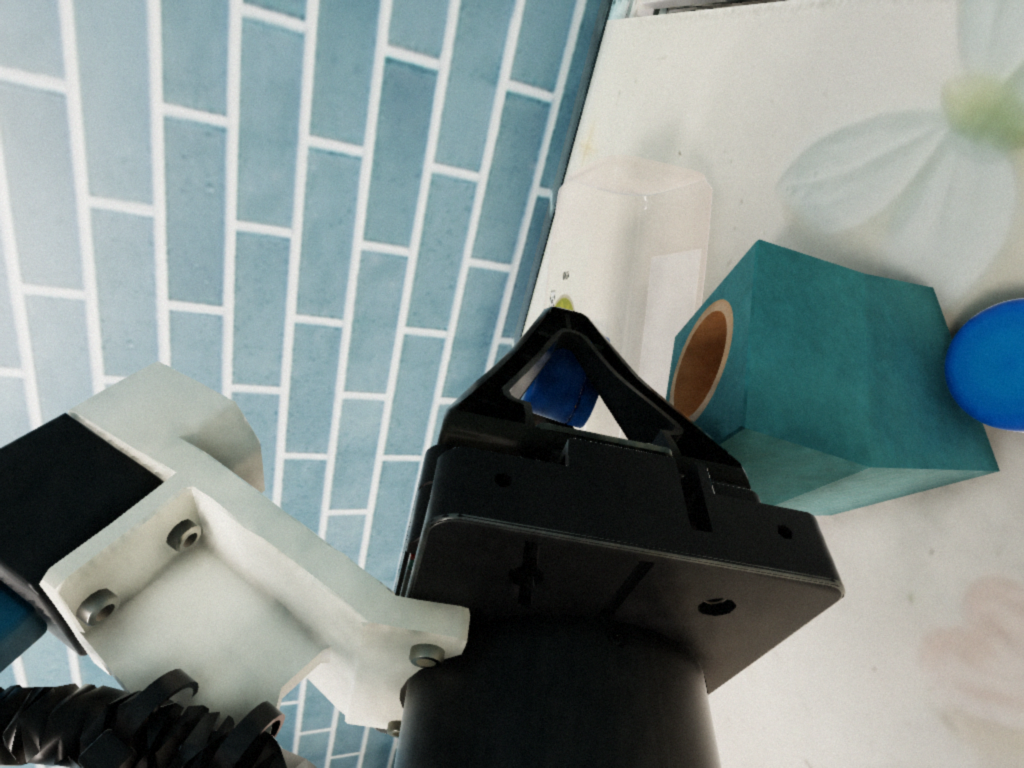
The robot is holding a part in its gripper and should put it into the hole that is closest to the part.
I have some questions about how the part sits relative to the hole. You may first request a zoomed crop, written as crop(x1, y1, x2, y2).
crop(500, 220, 810, 530)
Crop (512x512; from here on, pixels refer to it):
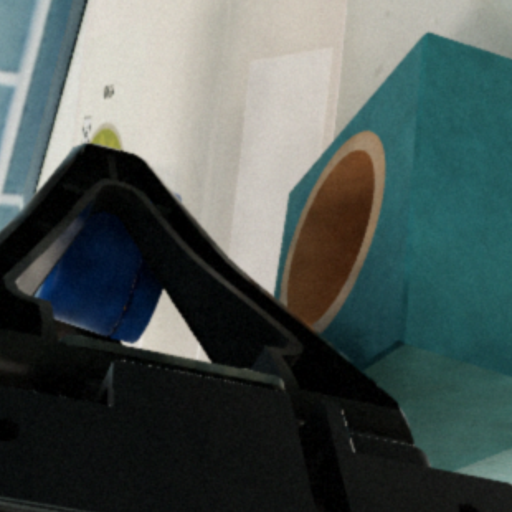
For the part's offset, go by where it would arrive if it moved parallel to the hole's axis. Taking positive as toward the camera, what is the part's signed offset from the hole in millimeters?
-21 mm
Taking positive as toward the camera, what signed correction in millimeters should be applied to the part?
+21 mm
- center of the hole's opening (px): (327, 239)
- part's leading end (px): (155, 268)
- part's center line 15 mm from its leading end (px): (81, 246)
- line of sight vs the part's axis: 80 deg
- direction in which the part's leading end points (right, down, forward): [0.96, 0.29, 0.03]
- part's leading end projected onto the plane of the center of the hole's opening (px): (267, 304)
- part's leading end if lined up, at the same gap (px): (199, 198)
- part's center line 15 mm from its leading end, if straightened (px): (81, 245)
